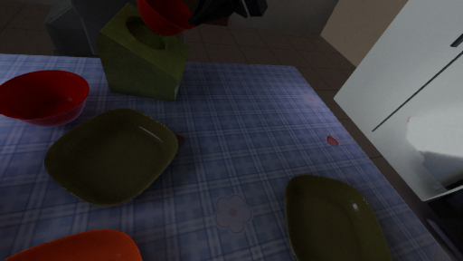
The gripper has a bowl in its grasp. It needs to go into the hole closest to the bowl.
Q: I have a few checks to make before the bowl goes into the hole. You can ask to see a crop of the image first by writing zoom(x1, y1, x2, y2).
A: zoom(90, 0, 190, 100)
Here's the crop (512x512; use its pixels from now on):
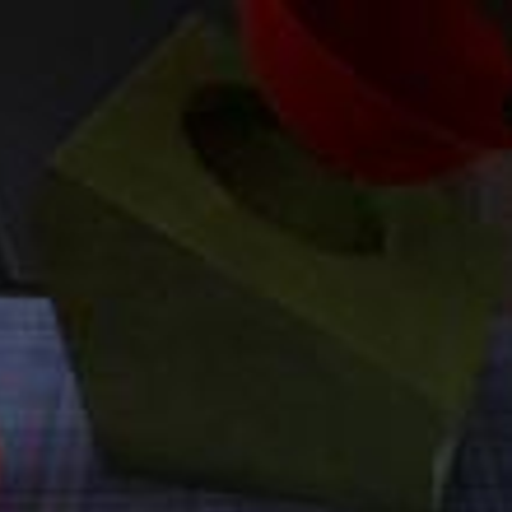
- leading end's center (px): [339, 129]
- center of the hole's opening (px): [297, 169]
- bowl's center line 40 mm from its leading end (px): [389, 38]
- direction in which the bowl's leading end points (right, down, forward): [-0.66, 0.49, 0.58]
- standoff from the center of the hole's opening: 14.5 mm
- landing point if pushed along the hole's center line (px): [323, 160]
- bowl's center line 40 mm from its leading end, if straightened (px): [388, 37]
